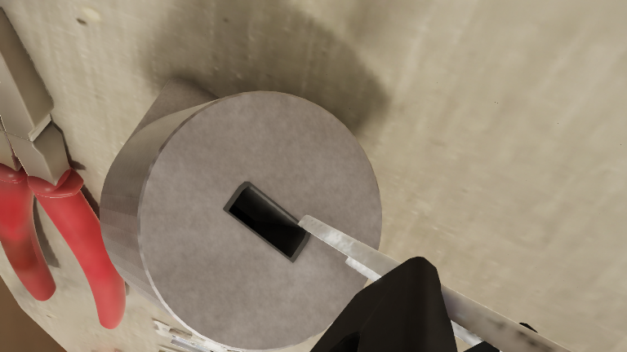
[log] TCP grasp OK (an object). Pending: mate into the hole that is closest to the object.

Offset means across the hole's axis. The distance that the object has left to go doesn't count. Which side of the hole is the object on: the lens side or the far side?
the far side

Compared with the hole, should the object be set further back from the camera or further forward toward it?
Further forward

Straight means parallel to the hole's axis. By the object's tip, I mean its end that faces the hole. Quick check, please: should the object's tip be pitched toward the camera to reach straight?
Yes

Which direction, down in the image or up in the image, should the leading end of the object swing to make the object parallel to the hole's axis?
down

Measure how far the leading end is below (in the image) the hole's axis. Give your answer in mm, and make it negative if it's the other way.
1.9

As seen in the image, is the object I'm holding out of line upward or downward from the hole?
downward
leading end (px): (326,238)
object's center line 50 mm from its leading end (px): (391,276)
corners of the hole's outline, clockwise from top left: (247,183), (308,231), (290,258), (228,210)
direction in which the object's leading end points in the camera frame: [-0.22, -0.06, 0.97]
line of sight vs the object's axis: 16°
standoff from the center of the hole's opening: 11.8 mm
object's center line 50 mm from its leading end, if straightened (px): (442,259)
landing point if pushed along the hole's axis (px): (307,235)
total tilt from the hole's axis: 12°
